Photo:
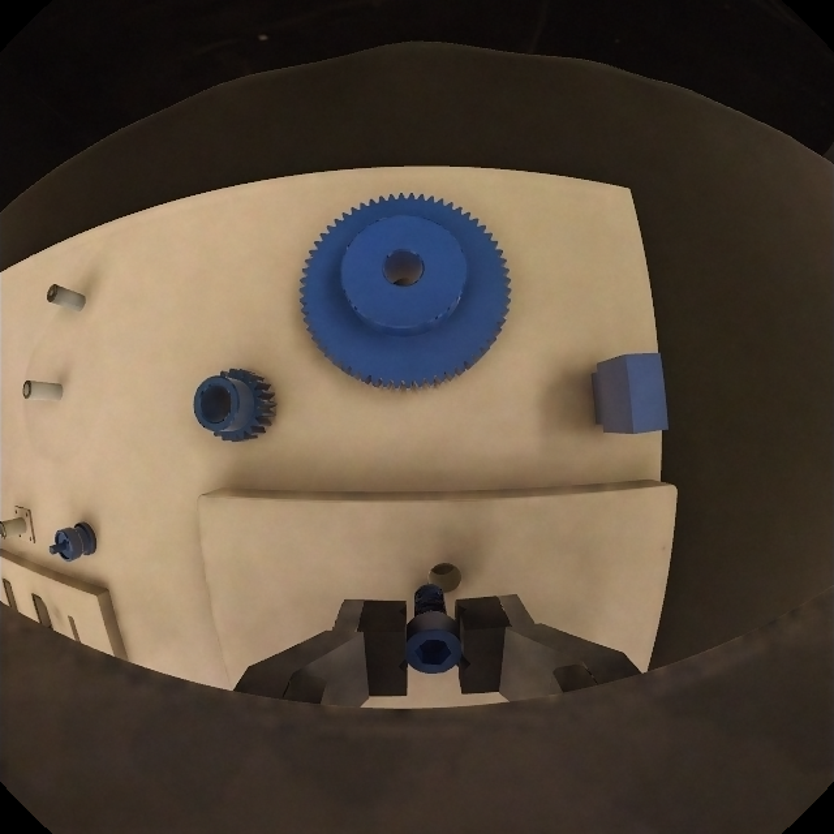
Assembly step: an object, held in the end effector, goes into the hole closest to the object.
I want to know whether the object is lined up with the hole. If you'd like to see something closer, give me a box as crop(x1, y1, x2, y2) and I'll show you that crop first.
crop(370, 540, 510, 680)
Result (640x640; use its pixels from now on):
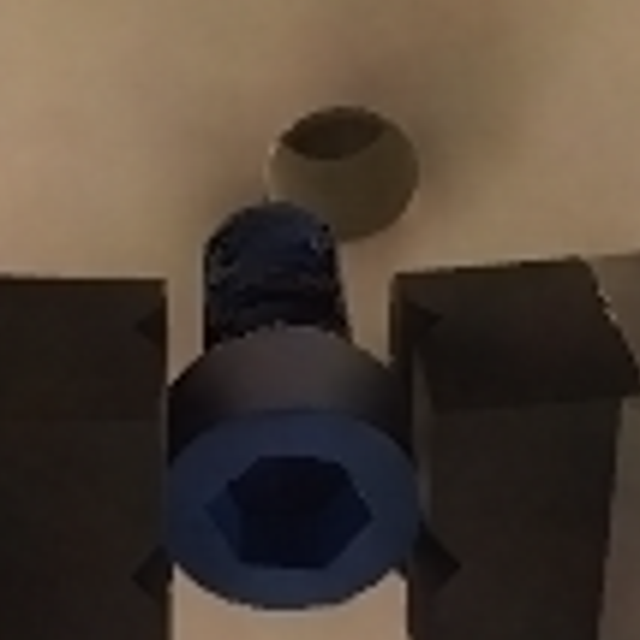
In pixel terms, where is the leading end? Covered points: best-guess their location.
[270, 257]
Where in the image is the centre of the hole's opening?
[342, 177]
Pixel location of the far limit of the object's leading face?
[277, 314]
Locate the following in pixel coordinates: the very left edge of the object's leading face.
[202, 264]
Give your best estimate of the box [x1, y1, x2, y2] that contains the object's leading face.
[203, 199, 337, 313]
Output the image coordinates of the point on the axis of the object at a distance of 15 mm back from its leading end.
[278, 378]
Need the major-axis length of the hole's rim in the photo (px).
149 px
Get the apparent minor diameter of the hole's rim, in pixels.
130 px
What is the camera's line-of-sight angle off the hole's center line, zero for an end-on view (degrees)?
24 deg
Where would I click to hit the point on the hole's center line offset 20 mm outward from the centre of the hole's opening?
[369, 326]
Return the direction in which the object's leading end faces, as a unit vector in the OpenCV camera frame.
[0.00, 0.00, 1.00]
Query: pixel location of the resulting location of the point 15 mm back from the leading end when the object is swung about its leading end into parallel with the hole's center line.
[278, 375]
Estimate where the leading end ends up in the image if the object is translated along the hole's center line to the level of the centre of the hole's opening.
[269, 246]
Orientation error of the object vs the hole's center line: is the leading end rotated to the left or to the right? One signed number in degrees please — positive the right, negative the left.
0
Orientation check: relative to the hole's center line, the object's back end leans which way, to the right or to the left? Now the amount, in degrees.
0 deg
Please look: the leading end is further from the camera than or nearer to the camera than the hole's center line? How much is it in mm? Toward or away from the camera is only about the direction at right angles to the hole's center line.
further, 4 mm
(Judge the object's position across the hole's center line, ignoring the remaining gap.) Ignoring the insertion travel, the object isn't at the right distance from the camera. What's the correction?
Bring it closer to the camera.
